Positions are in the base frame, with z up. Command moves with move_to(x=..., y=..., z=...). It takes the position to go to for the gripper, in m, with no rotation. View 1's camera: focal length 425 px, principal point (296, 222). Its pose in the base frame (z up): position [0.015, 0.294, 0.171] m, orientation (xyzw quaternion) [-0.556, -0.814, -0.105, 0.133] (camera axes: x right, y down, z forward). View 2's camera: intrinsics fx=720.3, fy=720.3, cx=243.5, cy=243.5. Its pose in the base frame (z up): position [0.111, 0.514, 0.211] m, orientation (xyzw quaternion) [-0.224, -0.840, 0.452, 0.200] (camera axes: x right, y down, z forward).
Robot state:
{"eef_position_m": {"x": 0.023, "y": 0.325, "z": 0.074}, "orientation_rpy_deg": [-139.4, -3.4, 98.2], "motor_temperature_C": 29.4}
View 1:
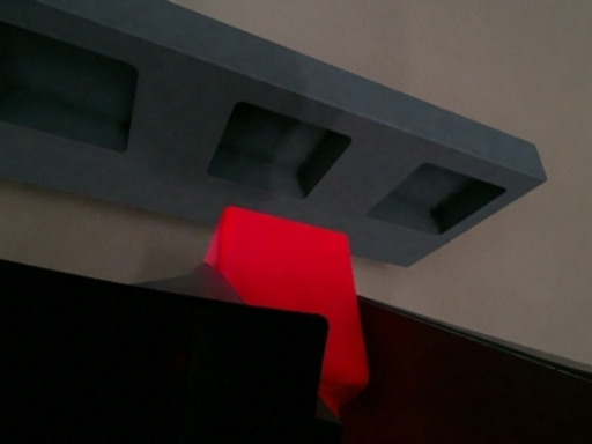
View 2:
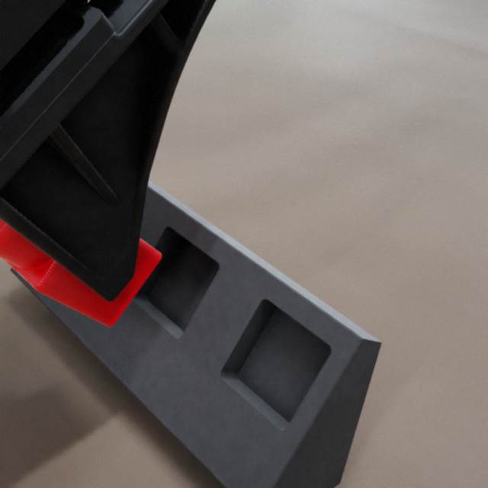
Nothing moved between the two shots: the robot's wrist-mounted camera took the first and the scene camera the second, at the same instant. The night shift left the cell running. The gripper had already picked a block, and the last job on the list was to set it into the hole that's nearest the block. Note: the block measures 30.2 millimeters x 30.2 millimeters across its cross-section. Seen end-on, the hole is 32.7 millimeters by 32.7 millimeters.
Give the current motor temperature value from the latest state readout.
29.4 C
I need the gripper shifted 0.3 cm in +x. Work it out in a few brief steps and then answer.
Now at {"x": 0.023, "y": 0.325, "z": 0.074}
Move by {"x": 0.003, "y": 0.000, "z": 0.000}
x: 0.023 + 0.003 = 0.026
y: 0.325 + 0.000 = 0.325
z: 0.074 + 0.000 = 0.074
=> move_to(x=0.026, y=0.325, z=0.074)
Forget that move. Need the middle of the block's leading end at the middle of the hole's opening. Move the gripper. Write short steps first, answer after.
Now at {"x": 0.023, "y": 0.325, "z": 0.074}
Move by {"x": -0.028, "y": -0.004, "z": -0.014}
x: 0.023 - 0.028 = -0.005
y: 0.325 - 0.004 = 0.321
z: 0.074 - 0.014 = 0.060
=> move_to(x=-0.005, y=0.321, z=0.060)
